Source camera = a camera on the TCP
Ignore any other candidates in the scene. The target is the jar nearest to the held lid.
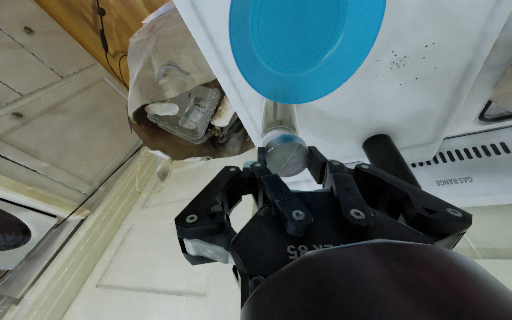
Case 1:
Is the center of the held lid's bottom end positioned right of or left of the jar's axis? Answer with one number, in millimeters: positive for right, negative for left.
5.6
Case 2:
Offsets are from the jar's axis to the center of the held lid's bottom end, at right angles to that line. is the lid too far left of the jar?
no
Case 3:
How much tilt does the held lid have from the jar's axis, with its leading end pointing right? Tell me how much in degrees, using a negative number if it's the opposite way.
-7
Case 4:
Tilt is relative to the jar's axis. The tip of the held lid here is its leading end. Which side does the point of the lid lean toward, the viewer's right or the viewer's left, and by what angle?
The viewer's left, 7°
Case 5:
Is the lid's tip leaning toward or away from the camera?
It's leaning away from the camera.
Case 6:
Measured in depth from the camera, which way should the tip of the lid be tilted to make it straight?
Toward the camera
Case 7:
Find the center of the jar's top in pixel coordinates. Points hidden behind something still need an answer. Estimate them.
[279, 146]
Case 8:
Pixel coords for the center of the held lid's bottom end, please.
[285, 152]
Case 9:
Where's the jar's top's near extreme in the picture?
[278, 132]
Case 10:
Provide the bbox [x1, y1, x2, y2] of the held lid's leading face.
[263, 133, 307, 168]
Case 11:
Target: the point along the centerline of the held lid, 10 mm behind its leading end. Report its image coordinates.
[286, 159]
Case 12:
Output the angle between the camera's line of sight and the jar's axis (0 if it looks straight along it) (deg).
45
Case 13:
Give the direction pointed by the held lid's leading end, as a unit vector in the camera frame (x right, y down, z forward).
[-0.02, -0.64, 0.77]
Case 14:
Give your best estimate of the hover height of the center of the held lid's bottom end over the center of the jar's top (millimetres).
8.2
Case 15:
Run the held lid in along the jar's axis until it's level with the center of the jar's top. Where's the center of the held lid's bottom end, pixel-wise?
[284, 147]
